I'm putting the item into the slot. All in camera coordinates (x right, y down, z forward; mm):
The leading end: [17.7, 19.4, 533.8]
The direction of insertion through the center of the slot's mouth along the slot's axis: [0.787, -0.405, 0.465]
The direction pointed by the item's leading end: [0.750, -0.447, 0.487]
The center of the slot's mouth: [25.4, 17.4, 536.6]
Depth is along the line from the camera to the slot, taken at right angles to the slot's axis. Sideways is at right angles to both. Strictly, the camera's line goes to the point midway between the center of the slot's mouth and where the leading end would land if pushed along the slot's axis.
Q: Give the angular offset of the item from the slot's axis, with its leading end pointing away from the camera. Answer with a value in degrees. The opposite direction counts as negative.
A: +1

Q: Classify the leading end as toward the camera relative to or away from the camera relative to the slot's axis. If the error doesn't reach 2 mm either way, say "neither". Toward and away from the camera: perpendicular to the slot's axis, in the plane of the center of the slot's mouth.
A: neither

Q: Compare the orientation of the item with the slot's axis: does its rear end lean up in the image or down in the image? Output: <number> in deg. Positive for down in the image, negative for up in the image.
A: +3

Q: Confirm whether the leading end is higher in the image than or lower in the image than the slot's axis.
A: higher
